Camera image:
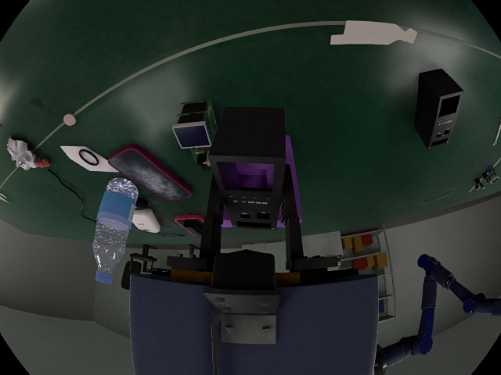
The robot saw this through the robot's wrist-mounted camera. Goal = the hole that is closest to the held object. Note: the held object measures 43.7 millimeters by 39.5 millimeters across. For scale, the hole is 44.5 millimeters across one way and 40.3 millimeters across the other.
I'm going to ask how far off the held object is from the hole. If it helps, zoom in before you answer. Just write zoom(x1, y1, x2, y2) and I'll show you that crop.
zoom(150, 100, 340, 290)
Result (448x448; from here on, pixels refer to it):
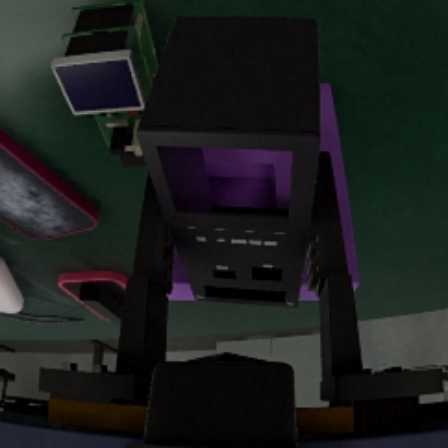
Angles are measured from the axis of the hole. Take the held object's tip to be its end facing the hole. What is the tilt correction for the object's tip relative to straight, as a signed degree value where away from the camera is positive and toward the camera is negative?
+3°
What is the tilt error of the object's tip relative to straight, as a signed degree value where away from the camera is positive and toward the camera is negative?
-3°
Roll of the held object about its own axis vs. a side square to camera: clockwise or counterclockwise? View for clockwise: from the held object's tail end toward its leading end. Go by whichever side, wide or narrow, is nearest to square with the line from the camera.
Clockwise
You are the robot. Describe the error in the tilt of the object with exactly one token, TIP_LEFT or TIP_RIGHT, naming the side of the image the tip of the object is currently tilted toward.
TIP_RIGHT
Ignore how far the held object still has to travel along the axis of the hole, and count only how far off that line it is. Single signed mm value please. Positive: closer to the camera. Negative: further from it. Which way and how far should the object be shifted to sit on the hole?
-25.1
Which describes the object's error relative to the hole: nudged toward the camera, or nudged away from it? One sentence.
It's nudged toward the camera.
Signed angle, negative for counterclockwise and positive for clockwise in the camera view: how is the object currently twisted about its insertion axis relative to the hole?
6°
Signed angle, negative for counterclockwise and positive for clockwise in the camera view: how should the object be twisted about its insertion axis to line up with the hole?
-6°
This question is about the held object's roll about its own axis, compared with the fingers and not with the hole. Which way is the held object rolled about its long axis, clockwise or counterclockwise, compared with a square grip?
Clockwise
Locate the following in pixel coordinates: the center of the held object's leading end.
[251, 254]
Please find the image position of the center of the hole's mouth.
[230, 204]
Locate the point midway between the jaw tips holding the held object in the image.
[240, 168]
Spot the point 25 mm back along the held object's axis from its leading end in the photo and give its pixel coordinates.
[248, 222]
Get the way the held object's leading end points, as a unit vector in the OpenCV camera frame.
[0.06, 0.55, 0.83]
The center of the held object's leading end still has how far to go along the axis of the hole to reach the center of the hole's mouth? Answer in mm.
4.8 mm
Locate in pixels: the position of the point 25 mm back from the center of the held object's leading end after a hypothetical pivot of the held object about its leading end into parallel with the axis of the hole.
[255, 226]
